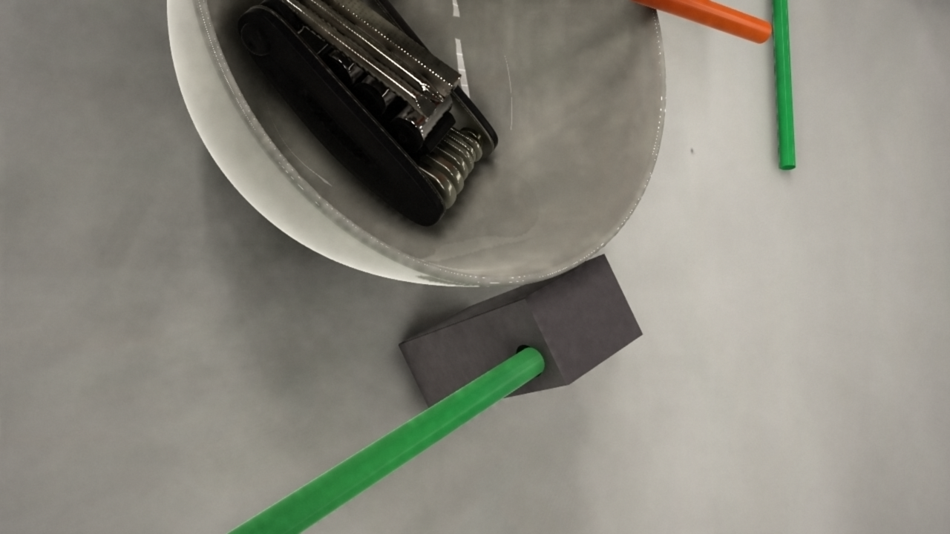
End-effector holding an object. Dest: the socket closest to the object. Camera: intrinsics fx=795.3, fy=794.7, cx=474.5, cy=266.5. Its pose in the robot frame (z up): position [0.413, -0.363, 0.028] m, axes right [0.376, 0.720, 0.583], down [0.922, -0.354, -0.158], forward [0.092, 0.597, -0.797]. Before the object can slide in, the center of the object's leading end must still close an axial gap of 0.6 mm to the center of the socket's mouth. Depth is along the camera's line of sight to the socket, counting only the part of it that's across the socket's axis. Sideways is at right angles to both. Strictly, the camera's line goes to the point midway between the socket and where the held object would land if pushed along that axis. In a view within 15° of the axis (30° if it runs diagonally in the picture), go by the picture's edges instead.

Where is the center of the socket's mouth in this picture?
[528, 361]
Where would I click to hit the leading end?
[532, 360]
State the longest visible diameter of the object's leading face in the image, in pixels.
29 px
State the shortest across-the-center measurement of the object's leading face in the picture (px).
20 px
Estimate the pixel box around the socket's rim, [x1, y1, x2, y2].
[516, 344, 542, 377]
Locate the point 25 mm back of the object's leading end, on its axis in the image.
[475, 398]
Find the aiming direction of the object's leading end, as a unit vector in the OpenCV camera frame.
[0.65, -0.31, 0.69]
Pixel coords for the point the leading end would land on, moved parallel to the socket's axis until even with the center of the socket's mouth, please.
[534, 359]
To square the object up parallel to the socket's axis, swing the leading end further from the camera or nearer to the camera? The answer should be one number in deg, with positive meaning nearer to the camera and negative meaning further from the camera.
7
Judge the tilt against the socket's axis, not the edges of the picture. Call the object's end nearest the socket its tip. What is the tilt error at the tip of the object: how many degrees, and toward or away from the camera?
7° away from the camera
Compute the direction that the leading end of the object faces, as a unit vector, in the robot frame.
[0.02, 0.99, -0.12]
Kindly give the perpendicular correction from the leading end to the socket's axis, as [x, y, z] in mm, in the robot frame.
[0.2, 0.0, -2.5]
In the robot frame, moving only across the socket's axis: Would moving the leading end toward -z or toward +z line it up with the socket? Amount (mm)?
-z, 2.5 mm
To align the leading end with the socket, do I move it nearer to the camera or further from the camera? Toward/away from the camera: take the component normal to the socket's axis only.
Further
